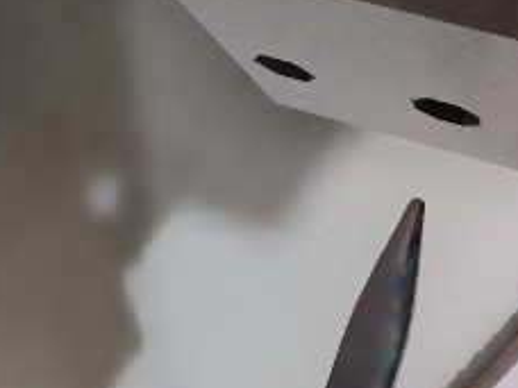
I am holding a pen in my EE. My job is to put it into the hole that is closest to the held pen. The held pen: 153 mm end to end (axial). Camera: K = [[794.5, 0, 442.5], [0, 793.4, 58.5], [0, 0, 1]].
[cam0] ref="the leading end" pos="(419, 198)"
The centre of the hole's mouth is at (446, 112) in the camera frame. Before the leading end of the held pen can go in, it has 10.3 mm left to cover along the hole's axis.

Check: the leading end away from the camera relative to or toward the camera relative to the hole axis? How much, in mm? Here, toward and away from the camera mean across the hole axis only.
Away, 3.5 mm
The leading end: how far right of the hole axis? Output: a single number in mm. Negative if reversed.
0.0
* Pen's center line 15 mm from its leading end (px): (380, 322)
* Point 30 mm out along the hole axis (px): (367, 366)
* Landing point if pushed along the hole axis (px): (444, 119)
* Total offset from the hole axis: 3.5 mm
